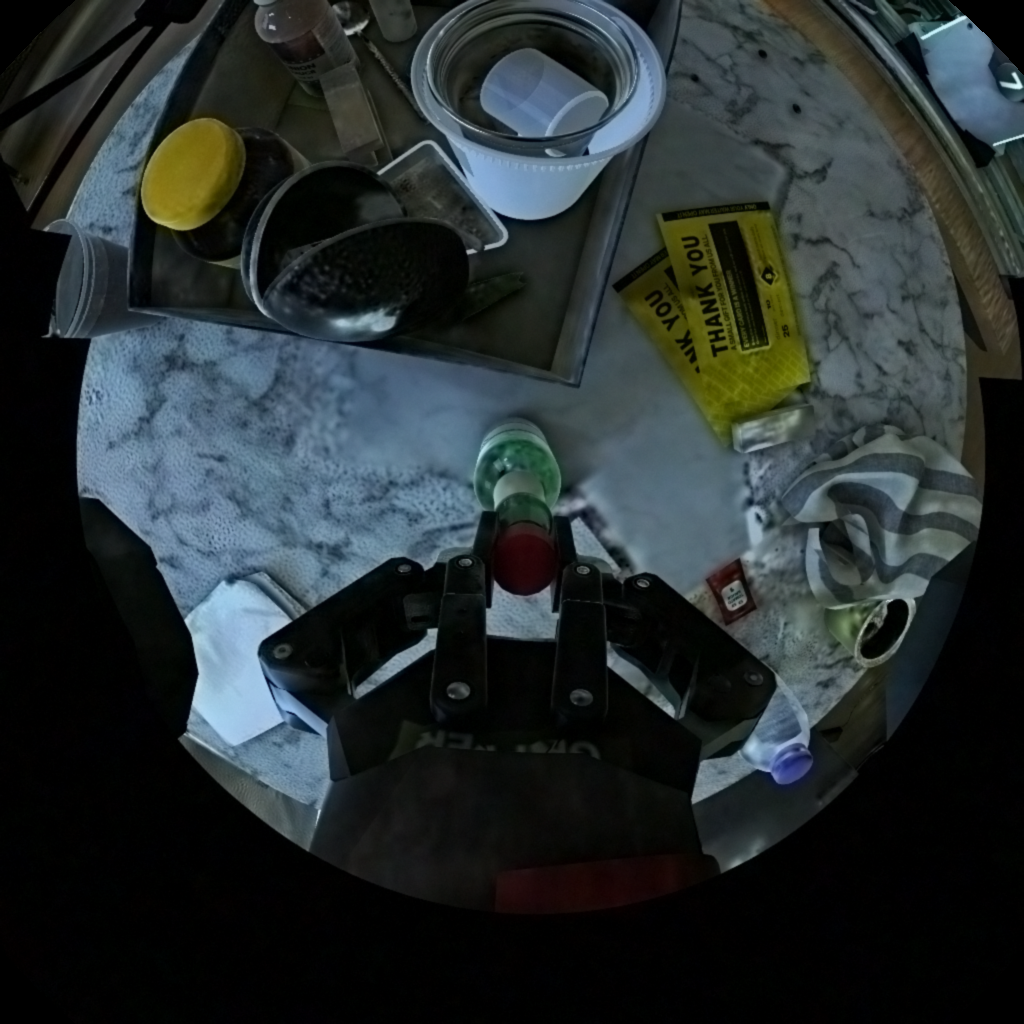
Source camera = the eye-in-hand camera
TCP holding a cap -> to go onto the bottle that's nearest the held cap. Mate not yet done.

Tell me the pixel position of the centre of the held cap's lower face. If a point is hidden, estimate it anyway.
[524, 551]

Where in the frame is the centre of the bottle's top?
[524, 541]

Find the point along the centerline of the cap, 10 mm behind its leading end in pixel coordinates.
[523, 561]

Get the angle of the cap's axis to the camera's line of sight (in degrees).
20°

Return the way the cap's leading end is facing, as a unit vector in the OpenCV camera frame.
[0.04, -0.26, 0.96]

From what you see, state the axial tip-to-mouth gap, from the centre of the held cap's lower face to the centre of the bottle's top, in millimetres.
2 mm

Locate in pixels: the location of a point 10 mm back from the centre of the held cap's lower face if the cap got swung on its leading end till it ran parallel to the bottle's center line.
[525, 562]

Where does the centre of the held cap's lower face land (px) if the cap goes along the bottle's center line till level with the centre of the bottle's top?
[524, 549]

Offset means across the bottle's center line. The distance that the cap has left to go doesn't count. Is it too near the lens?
No

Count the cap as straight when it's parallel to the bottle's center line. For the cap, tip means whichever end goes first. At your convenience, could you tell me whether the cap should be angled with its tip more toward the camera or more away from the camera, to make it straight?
Toward

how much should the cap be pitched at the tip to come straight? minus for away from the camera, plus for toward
+4°

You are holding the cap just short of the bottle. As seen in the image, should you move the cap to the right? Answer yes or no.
Yes

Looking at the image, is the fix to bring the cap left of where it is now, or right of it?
The fix is to bring it right.

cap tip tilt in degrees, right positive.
3

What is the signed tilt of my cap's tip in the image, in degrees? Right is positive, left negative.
3°
